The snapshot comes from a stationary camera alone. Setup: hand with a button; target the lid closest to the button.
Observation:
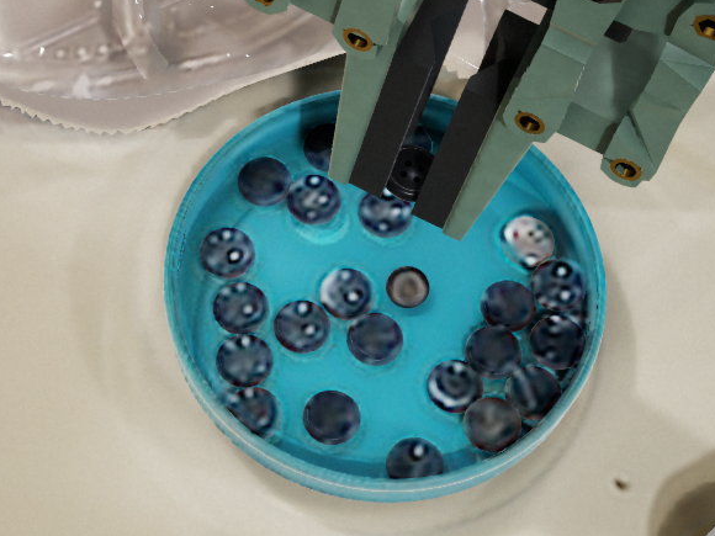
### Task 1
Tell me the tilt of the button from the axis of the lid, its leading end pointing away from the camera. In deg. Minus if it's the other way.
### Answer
-4.1
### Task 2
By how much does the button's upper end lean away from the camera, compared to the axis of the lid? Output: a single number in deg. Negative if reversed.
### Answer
+4.1
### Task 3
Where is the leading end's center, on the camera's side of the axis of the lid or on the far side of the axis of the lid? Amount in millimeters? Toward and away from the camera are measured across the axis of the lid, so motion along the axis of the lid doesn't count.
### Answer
far side, 6.5 mm
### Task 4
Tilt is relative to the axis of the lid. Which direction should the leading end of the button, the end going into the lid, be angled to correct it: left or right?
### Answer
right
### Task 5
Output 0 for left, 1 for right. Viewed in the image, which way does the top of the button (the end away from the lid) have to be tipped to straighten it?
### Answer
0
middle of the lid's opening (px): (386, 275)
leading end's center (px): (410, 177)
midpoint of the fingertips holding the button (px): (416, 163)
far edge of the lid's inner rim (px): (421, 95)
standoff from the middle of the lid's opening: 35.4 mm
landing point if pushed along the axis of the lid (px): (395, 251)
